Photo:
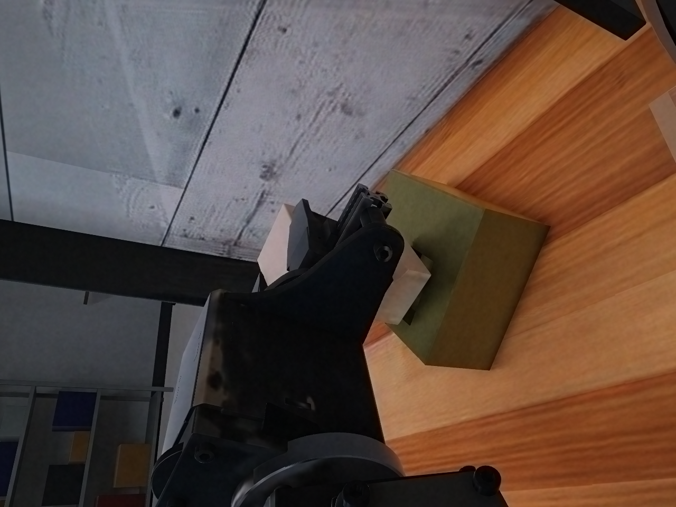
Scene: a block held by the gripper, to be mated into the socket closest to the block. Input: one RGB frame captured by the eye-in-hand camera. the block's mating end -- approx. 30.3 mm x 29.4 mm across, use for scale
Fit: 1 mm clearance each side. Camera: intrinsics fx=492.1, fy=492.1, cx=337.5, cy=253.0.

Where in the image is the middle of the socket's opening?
(404, 281)
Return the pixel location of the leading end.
(401, 280)
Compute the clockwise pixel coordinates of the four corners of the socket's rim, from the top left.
(400, 239), (433, 261), (409, 327), (379, 298)
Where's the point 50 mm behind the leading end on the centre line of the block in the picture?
(305, 261)
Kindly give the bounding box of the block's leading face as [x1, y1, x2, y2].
[374, 235, 432, 326]
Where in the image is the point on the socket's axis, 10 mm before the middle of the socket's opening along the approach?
(386, 278)
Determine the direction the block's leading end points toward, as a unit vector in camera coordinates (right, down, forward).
[0.85, 0.18, 0.50]
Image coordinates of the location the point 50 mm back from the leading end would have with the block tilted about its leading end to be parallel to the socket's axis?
(300, 262)
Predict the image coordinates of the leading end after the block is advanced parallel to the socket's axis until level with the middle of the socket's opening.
(411, 282)
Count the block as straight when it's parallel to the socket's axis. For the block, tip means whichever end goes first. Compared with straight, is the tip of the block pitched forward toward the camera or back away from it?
The tip is pitched back away from the camera.
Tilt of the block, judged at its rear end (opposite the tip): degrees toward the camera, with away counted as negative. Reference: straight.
4°
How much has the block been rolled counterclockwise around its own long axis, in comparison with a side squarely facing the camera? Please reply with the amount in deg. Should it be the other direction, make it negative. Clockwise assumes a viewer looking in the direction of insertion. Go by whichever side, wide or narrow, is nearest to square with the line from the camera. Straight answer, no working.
-32
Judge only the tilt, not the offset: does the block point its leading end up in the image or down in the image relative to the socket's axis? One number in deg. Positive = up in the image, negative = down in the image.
-1
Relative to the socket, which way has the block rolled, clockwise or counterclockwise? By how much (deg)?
clockwise, 16°
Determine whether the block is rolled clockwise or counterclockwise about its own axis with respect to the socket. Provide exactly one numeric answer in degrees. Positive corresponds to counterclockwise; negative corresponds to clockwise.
-16
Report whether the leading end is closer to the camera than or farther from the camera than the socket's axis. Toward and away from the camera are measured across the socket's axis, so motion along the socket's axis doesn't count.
closer
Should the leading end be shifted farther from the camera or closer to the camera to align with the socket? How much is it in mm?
farther, 6 mm
